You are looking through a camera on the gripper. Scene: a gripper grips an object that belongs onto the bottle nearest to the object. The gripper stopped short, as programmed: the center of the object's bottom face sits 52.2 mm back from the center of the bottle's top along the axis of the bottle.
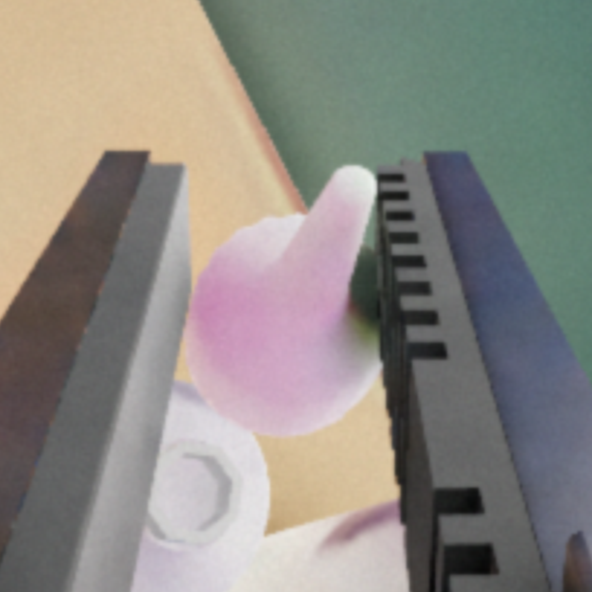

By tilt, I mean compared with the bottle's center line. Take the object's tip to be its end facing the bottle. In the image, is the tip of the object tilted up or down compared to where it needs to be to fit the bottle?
down

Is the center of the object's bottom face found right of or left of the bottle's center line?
left

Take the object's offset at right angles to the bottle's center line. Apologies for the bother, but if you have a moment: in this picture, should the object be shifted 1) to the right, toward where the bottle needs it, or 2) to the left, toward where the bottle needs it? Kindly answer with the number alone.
1

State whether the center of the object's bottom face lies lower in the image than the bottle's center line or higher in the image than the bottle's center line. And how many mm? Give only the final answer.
higher, 10 mm

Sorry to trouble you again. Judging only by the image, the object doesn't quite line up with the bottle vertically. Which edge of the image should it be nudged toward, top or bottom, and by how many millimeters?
Bottom, 10 mm

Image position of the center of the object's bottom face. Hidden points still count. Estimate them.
(279, 343)

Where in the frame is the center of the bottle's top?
(194, 491)

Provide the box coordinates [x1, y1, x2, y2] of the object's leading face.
[182, 251, 374, 440]

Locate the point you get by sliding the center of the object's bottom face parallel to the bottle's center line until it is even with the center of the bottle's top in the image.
(147, 411)

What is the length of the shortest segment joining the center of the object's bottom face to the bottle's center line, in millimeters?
12 mm
